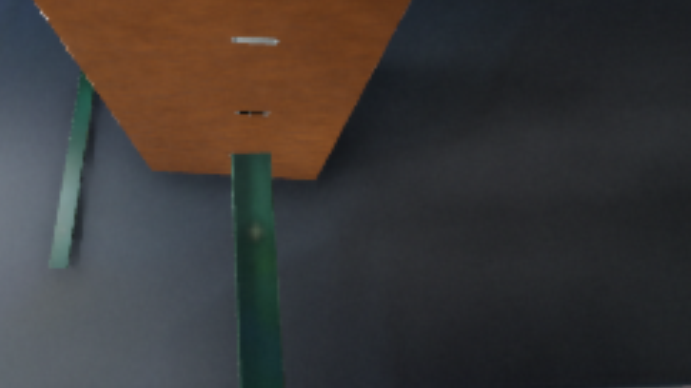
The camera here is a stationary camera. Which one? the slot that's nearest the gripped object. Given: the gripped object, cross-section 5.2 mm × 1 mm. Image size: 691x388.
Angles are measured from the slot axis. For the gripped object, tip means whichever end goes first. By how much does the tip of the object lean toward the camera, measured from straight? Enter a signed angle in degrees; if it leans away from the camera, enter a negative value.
7°
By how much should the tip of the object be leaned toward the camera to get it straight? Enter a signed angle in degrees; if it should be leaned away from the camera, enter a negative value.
-7°
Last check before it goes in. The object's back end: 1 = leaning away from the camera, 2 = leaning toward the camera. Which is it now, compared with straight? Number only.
1
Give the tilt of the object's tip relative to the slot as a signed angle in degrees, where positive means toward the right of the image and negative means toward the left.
-5°
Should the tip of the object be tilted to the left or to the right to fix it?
The tip should be tilted to the right.
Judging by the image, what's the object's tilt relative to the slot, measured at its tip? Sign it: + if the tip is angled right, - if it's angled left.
-5°
